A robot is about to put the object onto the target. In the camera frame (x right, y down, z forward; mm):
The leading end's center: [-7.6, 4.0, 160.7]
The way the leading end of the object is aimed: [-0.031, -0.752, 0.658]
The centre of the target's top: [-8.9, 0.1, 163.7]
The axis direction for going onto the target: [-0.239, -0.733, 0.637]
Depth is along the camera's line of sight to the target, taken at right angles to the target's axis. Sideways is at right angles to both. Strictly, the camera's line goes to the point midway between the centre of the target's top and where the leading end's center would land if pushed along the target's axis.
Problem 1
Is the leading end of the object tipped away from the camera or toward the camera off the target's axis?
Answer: Away
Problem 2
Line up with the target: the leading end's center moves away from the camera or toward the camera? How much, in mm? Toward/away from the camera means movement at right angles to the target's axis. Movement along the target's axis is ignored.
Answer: Toward, 0.3 mm
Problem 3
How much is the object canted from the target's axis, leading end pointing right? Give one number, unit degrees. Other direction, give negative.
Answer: 12
